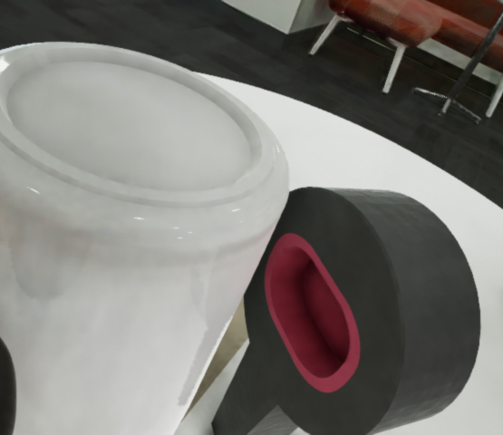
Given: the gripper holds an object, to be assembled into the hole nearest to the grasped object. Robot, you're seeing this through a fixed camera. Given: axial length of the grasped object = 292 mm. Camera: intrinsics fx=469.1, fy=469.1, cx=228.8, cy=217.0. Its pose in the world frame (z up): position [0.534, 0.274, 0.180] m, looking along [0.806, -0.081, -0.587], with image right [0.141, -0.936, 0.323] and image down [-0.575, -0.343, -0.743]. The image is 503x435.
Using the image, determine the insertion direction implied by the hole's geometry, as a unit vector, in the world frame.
[0.51, -0.86, 0.00]

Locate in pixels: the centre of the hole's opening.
[304, 309]

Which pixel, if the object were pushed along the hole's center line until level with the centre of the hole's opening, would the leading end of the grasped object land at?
[346, 344]

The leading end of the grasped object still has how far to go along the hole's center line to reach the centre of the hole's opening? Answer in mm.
78.9 mm

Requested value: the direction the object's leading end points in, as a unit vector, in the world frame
[0.48, -0.88, -0.05]

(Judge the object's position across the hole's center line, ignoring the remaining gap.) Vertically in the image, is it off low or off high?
Low

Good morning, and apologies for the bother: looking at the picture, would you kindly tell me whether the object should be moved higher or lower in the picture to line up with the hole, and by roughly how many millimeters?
Higher, by 10.8 mm

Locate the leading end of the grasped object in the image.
[15, 399]

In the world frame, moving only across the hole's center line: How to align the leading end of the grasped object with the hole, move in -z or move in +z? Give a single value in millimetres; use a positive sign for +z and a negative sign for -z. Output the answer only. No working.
-7.2

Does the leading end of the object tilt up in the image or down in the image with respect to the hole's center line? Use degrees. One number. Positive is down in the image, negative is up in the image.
3

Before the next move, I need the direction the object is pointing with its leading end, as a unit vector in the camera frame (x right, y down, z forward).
[0.87, 0.06, 0.48]

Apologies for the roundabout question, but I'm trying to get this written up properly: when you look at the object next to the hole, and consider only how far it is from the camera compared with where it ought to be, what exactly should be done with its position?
Move it farther from the camera

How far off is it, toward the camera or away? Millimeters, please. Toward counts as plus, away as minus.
+15.2 mm

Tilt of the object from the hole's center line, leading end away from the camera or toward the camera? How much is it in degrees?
away, 1°
